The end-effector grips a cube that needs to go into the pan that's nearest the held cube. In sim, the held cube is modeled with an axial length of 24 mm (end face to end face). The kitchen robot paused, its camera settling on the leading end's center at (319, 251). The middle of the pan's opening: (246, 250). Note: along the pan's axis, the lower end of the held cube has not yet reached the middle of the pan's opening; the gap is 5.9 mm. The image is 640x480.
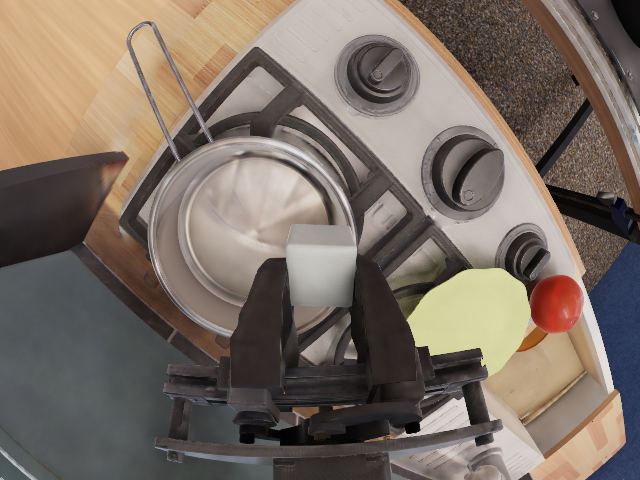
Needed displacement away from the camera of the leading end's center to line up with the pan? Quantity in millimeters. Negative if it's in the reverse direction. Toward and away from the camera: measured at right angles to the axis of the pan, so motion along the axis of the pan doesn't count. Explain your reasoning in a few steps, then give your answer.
Leading end at (319, 251), pan at (246, 250)
Gap along the axis ≈ 5.9 mm
Pushed straight in, it lands at (319, 247)
Its miss has a component of 23.3 px nearer to the camera
Scale that way ≈ 2.2 px/mm
Offset = 23.3 / 2.2 = 10.6 mm
Answer: +10.6
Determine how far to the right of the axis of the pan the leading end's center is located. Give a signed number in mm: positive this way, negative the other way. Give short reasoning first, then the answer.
Leading end at (319, 251), pan at (246, 250)
Gap along the axis ≈ 5.9 mm
Pushed straight in, it lands at (319, 247)
Its miss has a component of 69.9 px to the right
Scale that way ≈ 2.33 px/mm
Offset = 69.9 / 2.33 = 30.0 mm
Answer: +30.0
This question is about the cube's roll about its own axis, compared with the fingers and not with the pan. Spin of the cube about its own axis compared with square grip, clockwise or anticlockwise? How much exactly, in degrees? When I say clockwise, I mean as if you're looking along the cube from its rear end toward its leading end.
clockwise, 5°
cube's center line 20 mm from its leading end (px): (321, 272)
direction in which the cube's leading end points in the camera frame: [-0.02, -0.32, 0.95]
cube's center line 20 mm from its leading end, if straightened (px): (321, 271)
